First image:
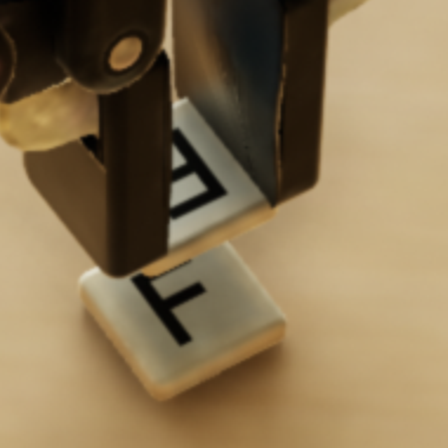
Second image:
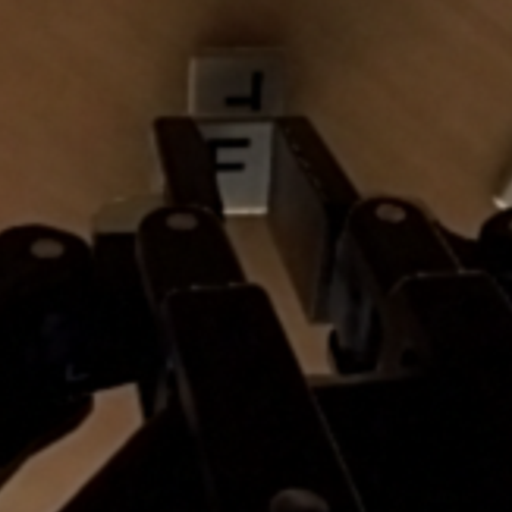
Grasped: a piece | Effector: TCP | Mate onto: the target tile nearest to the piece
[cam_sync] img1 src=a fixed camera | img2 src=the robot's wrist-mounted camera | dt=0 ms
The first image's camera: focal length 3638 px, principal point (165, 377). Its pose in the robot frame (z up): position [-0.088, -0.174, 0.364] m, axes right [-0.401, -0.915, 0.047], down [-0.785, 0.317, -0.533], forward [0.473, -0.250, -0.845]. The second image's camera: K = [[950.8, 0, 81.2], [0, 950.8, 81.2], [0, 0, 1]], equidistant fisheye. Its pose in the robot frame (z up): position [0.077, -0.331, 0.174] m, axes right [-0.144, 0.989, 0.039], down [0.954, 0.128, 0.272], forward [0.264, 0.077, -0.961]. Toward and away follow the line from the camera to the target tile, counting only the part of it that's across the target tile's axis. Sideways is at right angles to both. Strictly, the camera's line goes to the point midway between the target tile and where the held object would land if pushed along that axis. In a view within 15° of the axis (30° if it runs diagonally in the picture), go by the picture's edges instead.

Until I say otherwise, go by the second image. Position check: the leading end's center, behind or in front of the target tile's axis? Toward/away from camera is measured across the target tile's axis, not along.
behind
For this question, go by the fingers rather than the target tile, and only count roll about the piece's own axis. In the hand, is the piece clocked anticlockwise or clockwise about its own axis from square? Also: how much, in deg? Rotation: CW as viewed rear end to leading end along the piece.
0°
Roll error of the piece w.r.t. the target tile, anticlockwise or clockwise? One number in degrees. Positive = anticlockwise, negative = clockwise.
-1
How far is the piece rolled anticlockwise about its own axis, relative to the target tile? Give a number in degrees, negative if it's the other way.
-1
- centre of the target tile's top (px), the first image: (183, 297)
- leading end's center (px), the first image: (172, 194)
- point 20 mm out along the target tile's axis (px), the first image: (192, 200)
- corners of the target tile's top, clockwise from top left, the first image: (73, 274), (207, 207), (293, 321), (158, 390)
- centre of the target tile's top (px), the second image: (240, 100)
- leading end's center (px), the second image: (224, 159)
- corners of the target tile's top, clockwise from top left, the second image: (192, 52), (291, 51), (285, 145), (189, 148)
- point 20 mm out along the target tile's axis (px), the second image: (263, 134)
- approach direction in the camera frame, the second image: [-0.04, -0.27, 0.96]
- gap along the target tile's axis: 7.0 mm
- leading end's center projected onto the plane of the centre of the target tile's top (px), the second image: (217, 147)
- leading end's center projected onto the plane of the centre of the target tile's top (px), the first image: (170, 228)
